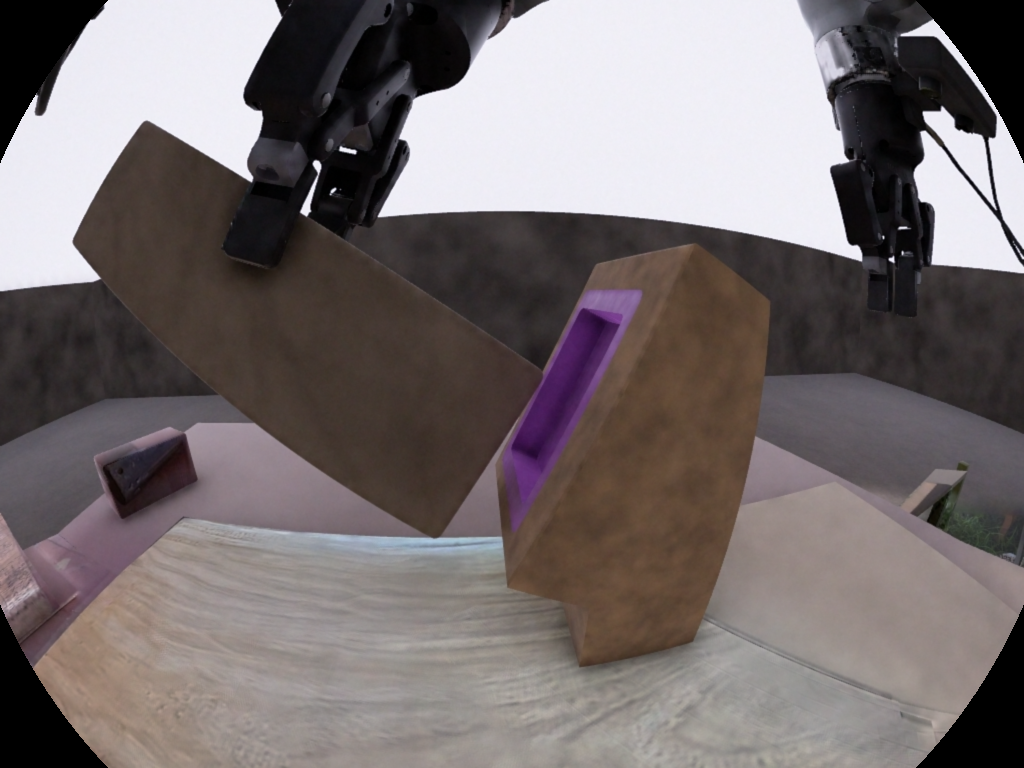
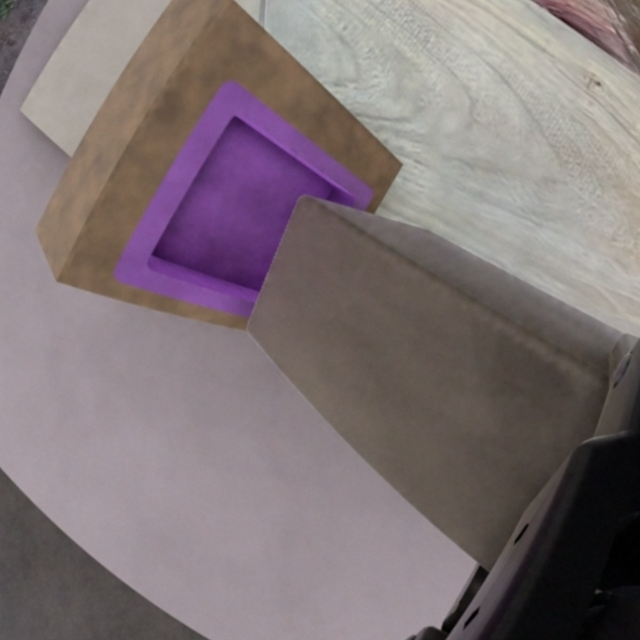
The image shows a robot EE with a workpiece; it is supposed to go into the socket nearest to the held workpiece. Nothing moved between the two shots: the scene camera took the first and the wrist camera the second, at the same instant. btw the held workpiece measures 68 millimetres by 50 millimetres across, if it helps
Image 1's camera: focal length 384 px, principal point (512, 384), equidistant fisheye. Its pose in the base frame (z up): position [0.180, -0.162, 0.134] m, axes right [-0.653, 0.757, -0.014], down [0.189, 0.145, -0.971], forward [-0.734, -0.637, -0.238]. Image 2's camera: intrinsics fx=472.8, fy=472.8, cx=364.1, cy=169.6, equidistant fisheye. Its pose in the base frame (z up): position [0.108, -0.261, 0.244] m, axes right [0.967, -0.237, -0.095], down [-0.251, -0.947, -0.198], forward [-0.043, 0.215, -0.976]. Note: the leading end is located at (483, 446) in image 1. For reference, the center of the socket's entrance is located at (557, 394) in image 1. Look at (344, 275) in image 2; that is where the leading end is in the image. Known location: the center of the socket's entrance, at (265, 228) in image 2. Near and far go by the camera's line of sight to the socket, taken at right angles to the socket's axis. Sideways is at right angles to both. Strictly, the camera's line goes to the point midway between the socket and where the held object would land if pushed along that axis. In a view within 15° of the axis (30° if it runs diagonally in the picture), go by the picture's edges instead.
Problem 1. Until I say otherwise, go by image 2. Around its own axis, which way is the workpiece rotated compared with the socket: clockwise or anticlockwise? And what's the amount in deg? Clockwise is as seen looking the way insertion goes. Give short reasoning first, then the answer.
Across its leading end, its midline runs from (318, 333) to (371, 213)
Matched to the socket, that would run from (308, 331) to (380, 217)
So it's rolled about 12° anticlockwise
So: anticlockwise, 12°

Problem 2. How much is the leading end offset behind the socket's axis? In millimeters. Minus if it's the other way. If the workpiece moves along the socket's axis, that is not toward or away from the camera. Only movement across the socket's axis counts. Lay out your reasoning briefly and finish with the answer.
Image 2: leading end at (344, 275), socket at (265, 228)
Image 1: leading end at (483, 446), socket at (557, 394)
Let g be the gap along the axis, d the offset away from image 2's camera, and s the offset downward in image 2
s ≈ -2.6 mm
In image 2 it looks 32.4 mm out along the axis: 0.72 g + 0.69 d + 0.01 s = 32.4
In image 1 it looks 29.9 mm across the axis (down is positive): 0.96 d - 0.27 s = 29.9
Solving: g = 15.9 mm, d = 30.4 mm
So: 30.4

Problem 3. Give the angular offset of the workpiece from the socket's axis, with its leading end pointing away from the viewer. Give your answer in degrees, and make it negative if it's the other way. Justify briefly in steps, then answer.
If it were straight, the workpiece would be seen about 57° from end-on
It's seen about 49° from end-on
Its tail end leans 57 - 49 = 8° toward the viewer, so its leading end points away from the viewer
So: 8

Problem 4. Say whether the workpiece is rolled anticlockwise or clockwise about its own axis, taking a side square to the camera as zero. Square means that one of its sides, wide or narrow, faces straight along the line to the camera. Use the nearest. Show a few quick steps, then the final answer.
Across its leading end, its midline runs from (318, 333) to (371, 213)
Square to the camera, that would run from (302, 328) to (385, 221)
So it's rolled about 20° anticlockwise
So: anticlockwise
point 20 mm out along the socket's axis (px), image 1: (508, 372)
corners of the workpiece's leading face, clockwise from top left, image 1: (518, 372), (548, 374), (438, 543), (438, 495)
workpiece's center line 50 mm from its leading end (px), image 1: (373, 375)
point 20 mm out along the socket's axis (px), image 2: (304, 257)
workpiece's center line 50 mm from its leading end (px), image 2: (446, 350)
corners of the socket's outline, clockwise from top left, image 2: (235, 110), (357, 198), (289, 311), (143, 268)
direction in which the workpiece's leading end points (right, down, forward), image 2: [-0.63, -0.30, 0.72]
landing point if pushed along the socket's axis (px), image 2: (315, 255)
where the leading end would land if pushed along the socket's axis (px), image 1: (520, 461)
